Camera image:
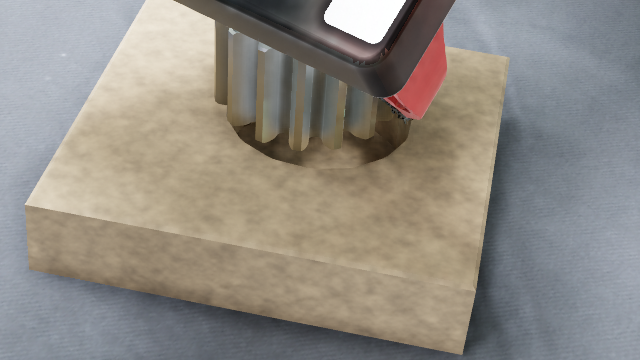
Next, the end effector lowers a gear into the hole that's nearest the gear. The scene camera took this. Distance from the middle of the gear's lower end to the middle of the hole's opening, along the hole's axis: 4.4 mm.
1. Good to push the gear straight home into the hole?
No. Tilt the gear's upper end 4 deg away from the camera, pivoting on its leading end. Shift the gear 3.3 mm right and 1.1 mm toward the camera. Then guide it straight in.
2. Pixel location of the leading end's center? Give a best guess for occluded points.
(306, 91)
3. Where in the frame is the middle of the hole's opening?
(319, 111)
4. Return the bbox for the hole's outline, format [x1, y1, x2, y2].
[226, 61, 411, 168]
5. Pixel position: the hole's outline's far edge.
(323, 61)
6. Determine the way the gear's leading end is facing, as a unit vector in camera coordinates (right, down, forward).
[-0.06, 0.74, 0.67]
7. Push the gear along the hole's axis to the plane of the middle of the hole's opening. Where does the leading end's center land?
(304, 107)
